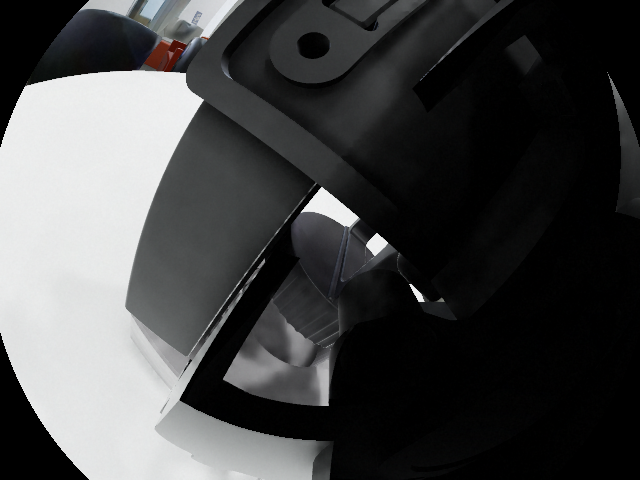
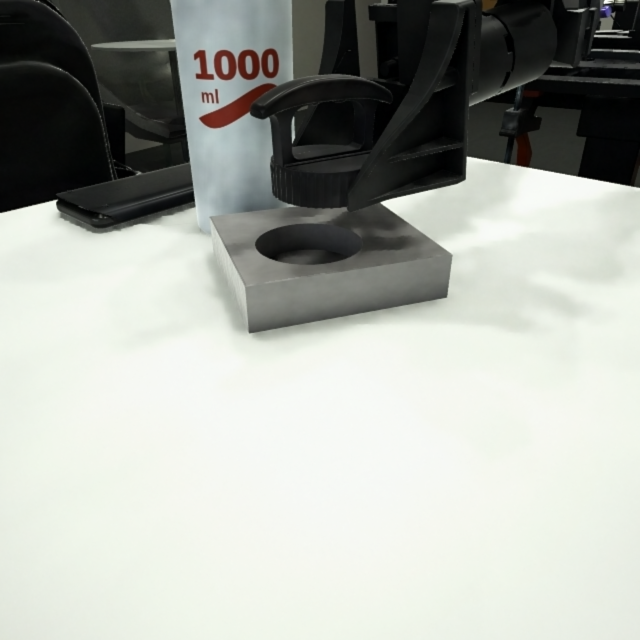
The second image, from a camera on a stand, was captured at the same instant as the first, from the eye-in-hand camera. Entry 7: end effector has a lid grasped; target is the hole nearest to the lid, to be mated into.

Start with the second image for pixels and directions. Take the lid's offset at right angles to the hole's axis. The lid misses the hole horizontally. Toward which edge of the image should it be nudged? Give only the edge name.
left

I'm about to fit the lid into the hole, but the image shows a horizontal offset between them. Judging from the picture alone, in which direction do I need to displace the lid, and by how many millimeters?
Left, 11 mm.

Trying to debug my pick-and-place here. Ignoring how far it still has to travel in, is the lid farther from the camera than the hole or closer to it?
Farther

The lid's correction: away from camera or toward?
Toward the camera.

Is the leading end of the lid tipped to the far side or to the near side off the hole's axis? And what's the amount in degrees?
Far side, 1°

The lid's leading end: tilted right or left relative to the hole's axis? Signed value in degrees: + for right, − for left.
0
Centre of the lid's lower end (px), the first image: (321, 289)
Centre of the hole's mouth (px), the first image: (294, 312)
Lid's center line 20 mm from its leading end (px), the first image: (348, 266)
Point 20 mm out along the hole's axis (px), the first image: (313, 296)
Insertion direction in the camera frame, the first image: [-0.63, 0.64, 0.44]
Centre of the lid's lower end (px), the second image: (324, 191)
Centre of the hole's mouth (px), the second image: (309, 242)
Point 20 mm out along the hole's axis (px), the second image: (308, 214)
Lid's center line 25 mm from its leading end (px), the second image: (324, 152)
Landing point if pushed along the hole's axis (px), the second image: (324, 241)
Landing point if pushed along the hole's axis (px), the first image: (284, 319)

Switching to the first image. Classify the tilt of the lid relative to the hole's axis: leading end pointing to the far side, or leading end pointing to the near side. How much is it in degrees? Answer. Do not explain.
0°

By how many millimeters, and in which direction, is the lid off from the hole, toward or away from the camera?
11 mm toward the camera

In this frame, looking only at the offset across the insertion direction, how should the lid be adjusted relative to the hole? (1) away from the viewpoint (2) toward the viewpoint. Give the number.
1
